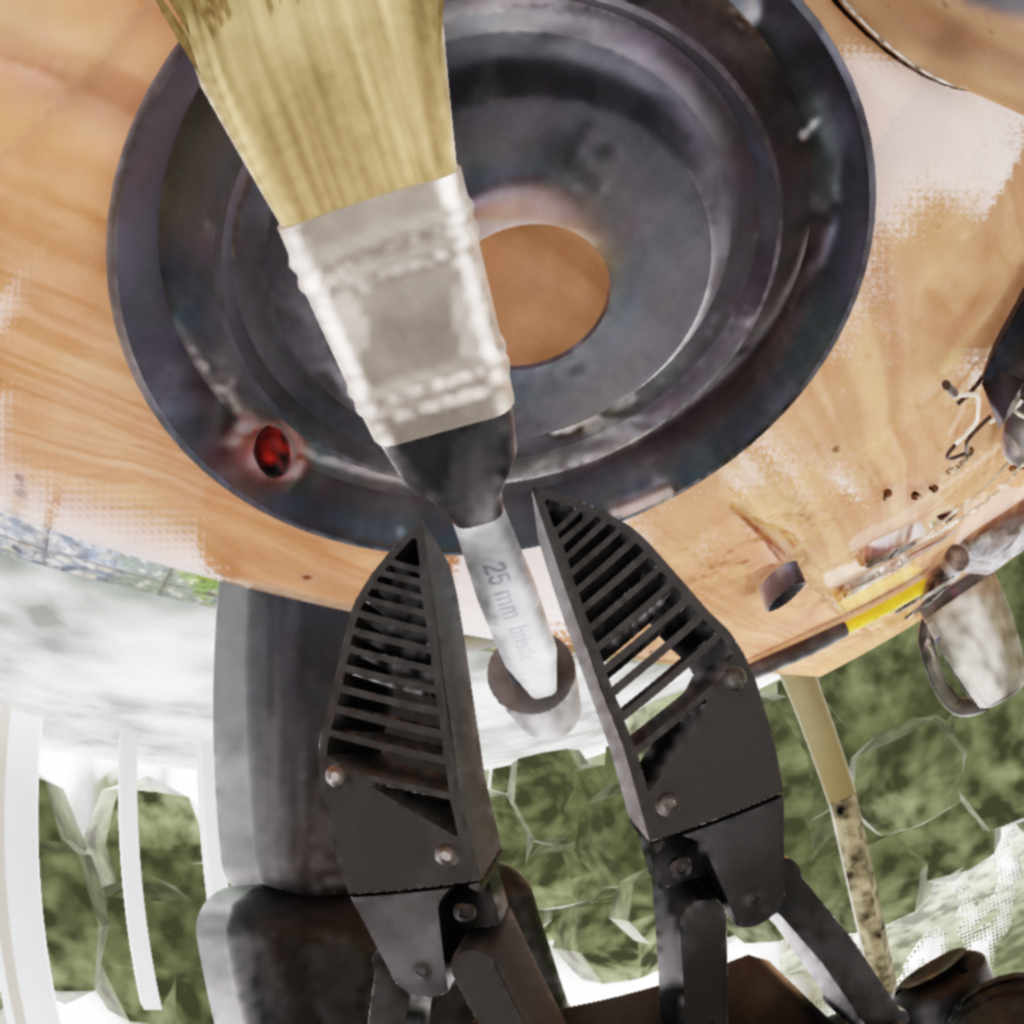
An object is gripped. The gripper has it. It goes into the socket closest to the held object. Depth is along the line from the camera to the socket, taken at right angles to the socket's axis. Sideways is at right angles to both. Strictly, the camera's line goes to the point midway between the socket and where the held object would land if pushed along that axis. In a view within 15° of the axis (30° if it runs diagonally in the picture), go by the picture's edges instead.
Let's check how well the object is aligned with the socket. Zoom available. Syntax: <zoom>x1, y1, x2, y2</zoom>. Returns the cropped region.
<zoom>480, 610, 640, 770</zoom>
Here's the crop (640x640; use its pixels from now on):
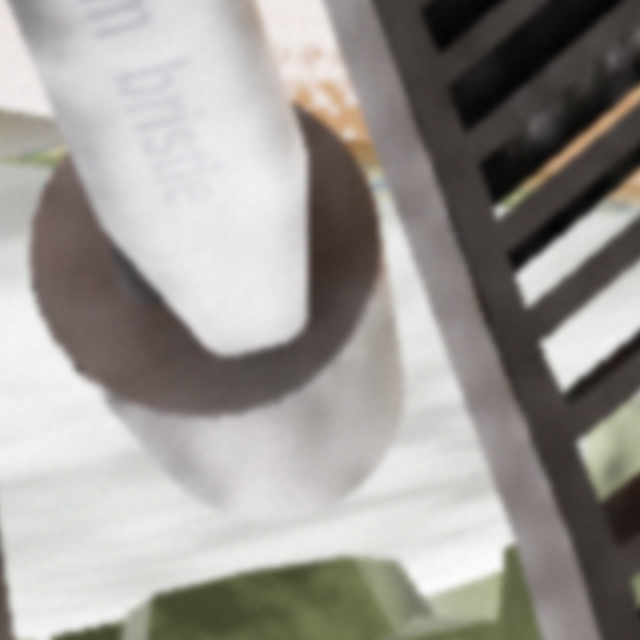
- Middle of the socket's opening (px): (202, 245)
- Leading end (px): (251, 315)
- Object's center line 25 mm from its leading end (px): (208, 202)
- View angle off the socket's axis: 17°
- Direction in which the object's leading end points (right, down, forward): [0.17, 0.62, 0.76]
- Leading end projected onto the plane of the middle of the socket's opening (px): (255, 324)
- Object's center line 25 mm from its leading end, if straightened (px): (216, 235)
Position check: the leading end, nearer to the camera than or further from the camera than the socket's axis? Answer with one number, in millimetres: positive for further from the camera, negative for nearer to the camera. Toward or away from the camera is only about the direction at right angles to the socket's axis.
-8
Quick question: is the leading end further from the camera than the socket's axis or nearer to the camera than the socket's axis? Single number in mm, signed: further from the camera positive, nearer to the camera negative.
-8
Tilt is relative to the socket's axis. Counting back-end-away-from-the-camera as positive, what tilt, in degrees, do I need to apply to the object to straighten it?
-6 degrees
